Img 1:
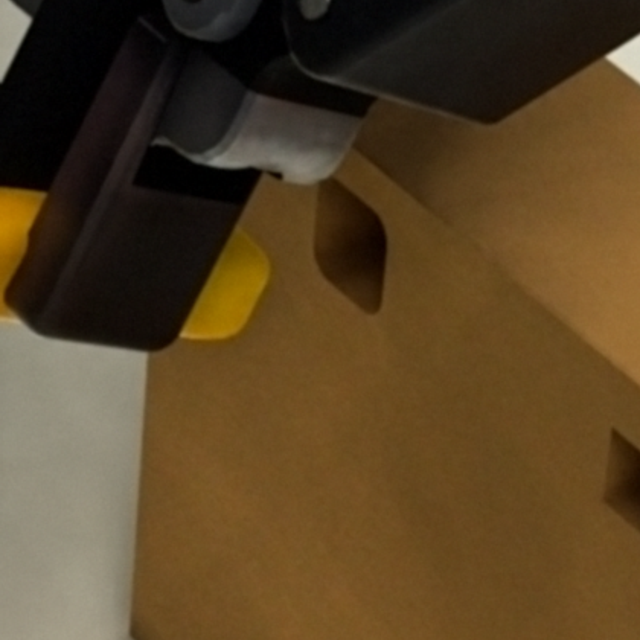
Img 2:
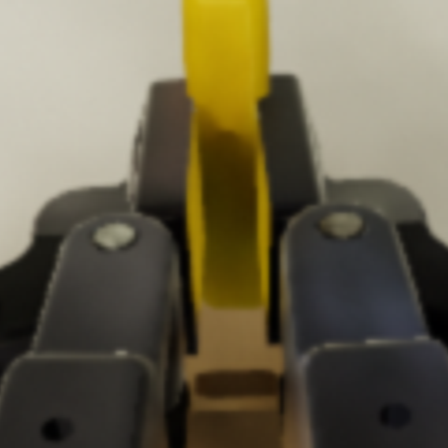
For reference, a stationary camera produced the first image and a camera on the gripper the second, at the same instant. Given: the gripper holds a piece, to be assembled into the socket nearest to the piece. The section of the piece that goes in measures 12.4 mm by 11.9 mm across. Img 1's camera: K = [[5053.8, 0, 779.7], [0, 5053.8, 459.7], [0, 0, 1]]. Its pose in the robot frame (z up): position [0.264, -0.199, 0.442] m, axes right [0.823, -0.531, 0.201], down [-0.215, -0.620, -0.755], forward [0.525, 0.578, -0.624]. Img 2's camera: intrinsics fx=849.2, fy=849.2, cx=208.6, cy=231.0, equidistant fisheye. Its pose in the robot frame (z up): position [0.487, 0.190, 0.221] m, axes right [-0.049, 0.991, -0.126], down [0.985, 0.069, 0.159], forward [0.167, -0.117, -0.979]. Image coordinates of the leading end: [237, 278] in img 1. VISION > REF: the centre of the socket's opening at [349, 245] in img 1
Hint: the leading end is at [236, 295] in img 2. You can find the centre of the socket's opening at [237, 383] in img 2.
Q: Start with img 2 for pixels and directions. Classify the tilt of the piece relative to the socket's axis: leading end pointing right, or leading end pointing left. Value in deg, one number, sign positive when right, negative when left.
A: 1.0
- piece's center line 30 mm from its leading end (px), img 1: [33, 256]
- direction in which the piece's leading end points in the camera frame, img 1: [0.66, 0.05, 0.75]

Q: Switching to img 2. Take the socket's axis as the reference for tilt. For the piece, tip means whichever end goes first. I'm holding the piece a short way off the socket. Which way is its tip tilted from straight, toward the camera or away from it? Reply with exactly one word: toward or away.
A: away
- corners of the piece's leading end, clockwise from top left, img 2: [206, 276], [270, 276], [269, 315], [200, 314]
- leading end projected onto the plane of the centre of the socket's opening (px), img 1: [348, 246]
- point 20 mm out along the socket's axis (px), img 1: [202, 286]
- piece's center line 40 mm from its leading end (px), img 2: [227, 61]
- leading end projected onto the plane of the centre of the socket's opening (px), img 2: [238, 382]

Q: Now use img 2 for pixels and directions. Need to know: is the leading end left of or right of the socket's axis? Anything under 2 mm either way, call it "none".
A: none

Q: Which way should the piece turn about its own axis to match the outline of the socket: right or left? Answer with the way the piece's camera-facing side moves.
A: right

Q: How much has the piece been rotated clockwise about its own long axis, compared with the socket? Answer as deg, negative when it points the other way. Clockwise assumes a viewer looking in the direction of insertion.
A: 6.0
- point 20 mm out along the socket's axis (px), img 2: [235, 266]
